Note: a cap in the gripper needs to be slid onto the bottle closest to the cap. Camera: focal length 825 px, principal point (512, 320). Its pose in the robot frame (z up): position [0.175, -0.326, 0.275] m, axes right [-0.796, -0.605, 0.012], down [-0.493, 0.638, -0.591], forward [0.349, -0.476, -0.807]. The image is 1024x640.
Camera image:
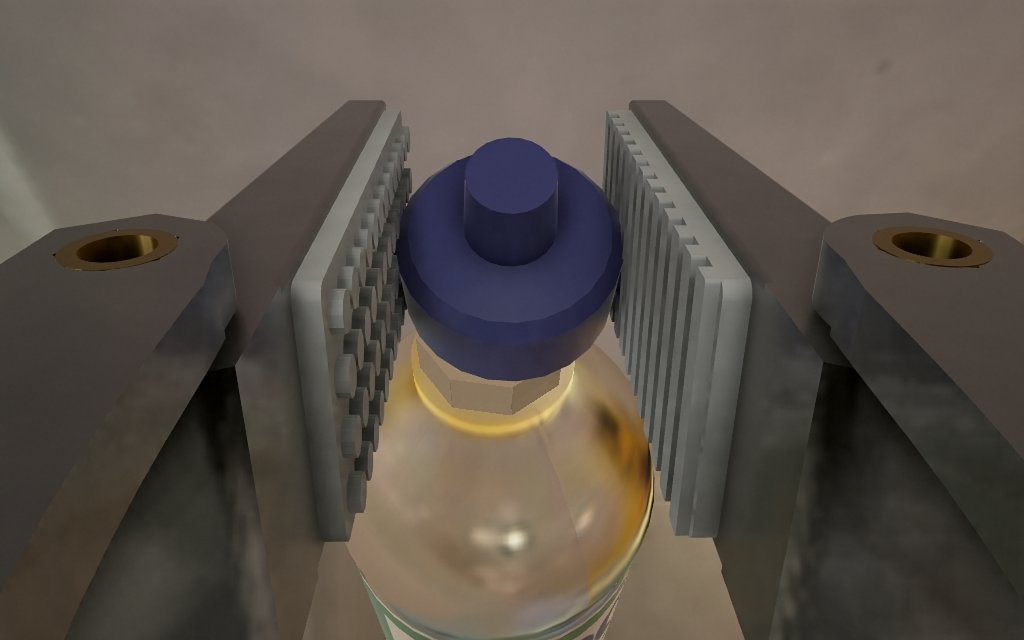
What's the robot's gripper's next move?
Swing the cap's back end 10° farther from the camera, pivoting on its leading end. Shift the cap 1.9 mm left. Then guide it straight on.

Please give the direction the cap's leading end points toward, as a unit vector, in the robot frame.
[0.10, -0.13, -0.99]

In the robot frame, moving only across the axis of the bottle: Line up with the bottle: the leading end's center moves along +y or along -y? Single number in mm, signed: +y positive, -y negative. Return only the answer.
1.3

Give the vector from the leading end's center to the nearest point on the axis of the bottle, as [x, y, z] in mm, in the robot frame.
[1.4, 1.3, 0.0]

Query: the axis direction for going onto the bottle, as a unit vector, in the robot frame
[0.00, 0.00, -1.00]

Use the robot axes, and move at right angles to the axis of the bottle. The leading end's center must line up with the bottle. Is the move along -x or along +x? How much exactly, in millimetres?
+x, 1.4 mm

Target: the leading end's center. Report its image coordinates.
(509, 285)

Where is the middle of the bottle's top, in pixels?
(493, 322)

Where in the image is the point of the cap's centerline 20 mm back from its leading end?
(511, 186)

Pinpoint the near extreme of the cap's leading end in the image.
(509, 381)

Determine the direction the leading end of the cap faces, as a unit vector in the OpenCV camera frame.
[-0.01, 0.45, 0.90]

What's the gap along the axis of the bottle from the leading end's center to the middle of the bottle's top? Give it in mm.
7.3 mm

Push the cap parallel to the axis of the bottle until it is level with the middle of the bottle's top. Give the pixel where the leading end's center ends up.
(508, 321)
